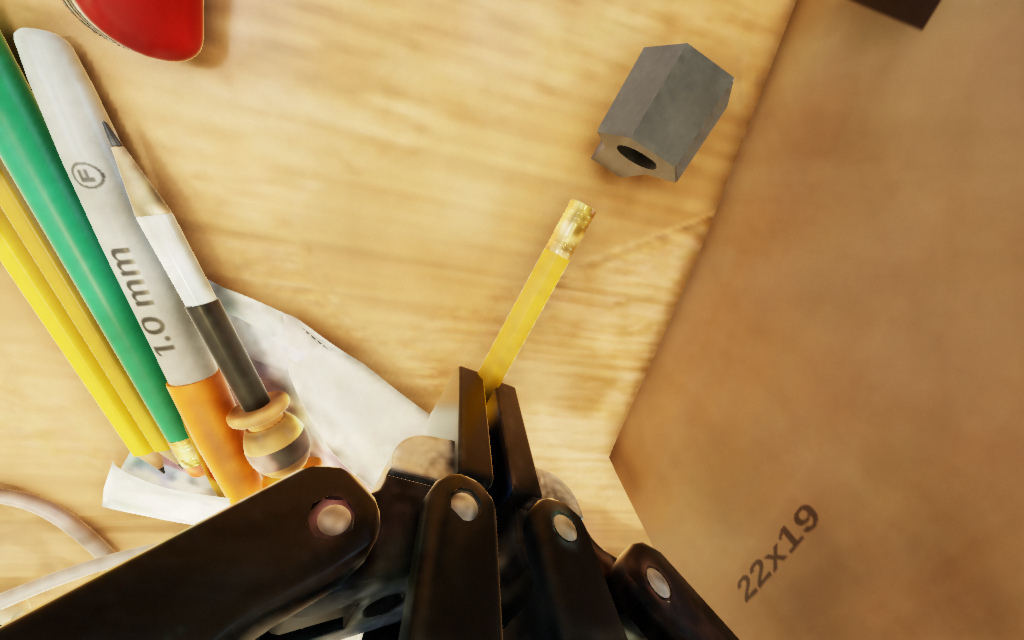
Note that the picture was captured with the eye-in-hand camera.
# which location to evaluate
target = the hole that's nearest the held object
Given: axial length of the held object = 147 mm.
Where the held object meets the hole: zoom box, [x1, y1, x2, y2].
[450, 90, 720, 360]
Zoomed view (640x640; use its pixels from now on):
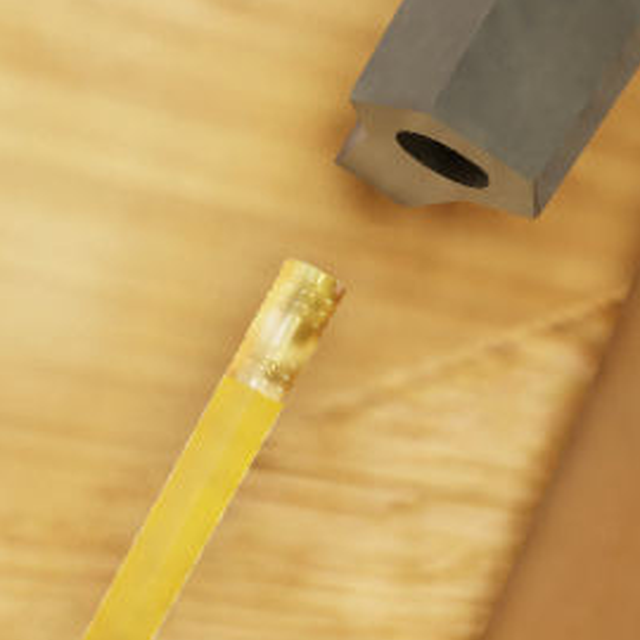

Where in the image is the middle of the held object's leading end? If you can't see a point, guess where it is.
[318, 276]

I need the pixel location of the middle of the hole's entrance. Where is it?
[443, 161]

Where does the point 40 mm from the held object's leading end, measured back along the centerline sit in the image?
[141, 598]

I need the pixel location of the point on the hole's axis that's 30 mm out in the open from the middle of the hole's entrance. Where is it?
[279, 426]

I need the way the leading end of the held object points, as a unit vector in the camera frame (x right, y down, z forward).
[0.47, -0.86, -0.20]

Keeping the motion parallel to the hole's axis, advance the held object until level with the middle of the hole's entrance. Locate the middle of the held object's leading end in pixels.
[399, 139]

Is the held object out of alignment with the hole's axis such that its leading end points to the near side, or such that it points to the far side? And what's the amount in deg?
far side, 6.1°

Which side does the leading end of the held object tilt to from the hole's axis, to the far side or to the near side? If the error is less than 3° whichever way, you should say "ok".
far side

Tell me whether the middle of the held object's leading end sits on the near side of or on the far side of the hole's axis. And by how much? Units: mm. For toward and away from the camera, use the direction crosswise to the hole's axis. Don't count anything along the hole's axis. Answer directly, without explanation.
far side, 1.2 mm

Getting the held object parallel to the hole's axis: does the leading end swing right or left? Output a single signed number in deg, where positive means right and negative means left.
+2.3

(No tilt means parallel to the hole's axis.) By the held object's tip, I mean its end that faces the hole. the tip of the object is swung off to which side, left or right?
left
